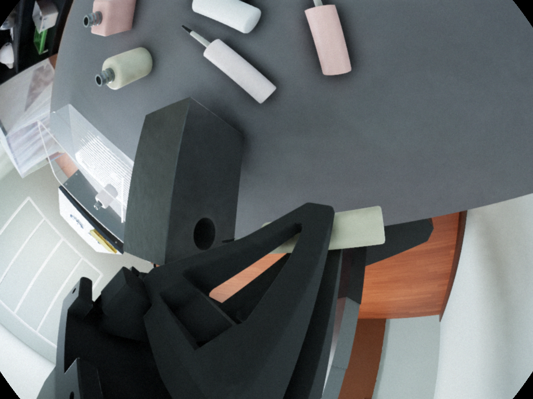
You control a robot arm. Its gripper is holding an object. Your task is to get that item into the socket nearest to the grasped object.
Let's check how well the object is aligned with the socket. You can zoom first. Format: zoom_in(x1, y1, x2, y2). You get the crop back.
zoom_in(120, 130, 300, 310)
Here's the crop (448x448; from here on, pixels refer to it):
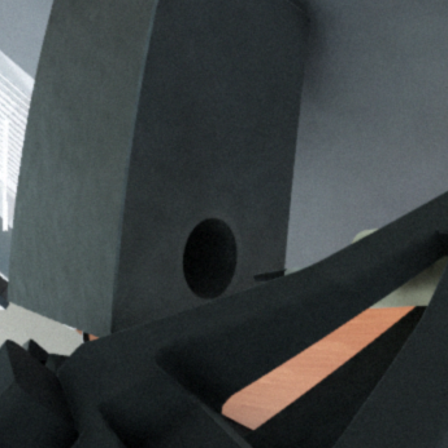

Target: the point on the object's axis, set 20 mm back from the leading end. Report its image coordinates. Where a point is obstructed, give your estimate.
(325, 273)

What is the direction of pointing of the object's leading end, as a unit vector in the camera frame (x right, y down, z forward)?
[-0.85, 0.17, 0.50]

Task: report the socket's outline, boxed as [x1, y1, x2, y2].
[183, 218, 237, 299]

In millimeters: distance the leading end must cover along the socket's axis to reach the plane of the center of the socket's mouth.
17.5 mm

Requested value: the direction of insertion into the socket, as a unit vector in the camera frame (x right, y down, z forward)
[-0.90, -0.02, 0.43]

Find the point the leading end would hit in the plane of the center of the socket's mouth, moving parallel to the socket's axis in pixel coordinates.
(200, 269)

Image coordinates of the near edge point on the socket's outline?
(183, 253)

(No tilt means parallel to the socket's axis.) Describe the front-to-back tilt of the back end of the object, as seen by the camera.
Leaning toward the camera

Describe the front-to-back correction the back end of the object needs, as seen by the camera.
Leaning away from the camera

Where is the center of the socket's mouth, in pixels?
(211, 258)

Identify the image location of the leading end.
(255, 277)

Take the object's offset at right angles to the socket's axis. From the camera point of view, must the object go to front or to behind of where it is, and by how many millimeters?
To behind, 3.6 mm
